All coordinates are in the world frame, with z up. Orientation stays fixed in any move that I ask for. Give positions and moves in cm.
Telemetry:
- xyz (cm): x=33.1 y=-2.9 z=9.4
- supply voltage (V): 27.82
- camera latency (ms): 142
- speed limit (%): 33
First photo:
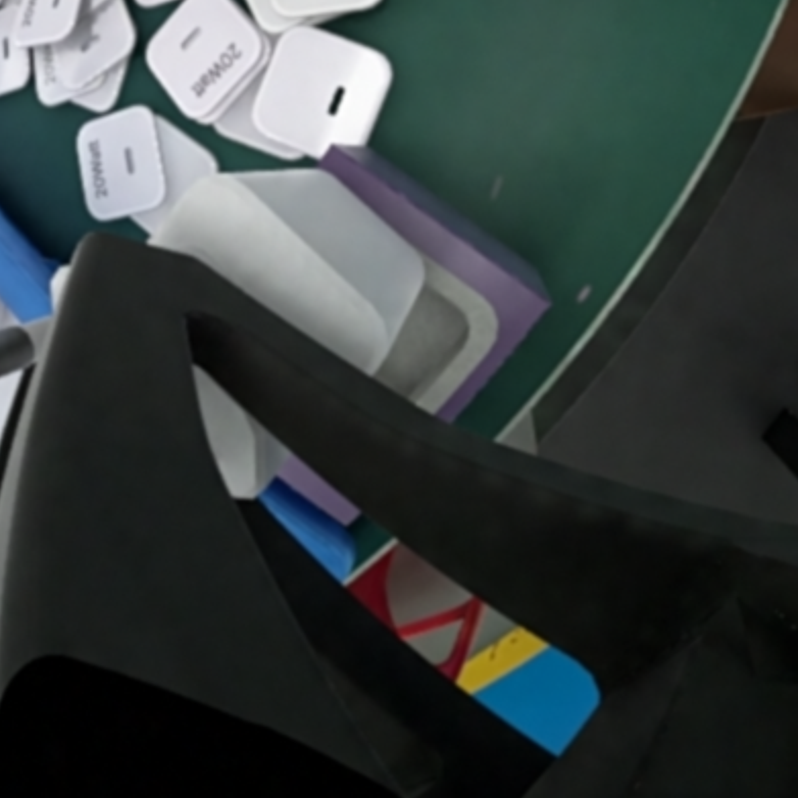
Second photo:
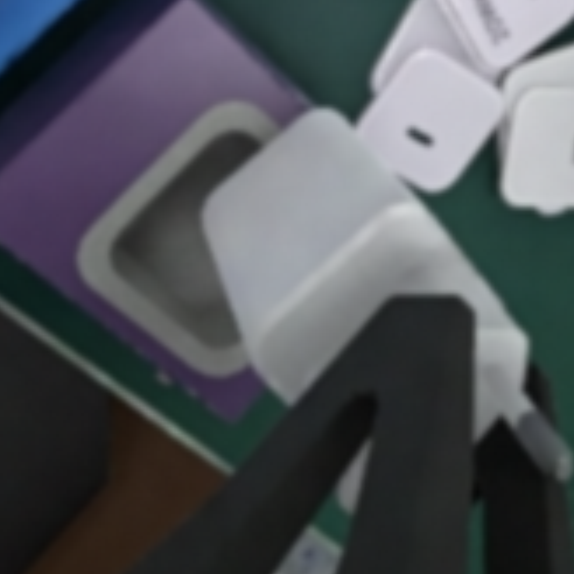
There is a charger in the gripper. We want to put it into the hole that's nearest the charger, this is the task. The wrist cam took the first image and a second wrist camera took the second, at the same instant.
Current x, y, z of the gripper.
x=33.1 y=-2.9 z=9.4
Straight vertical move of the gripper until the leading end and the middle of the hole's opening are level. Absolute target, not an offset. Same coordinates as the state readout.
x=33.1 y=-2.9 z=9.2
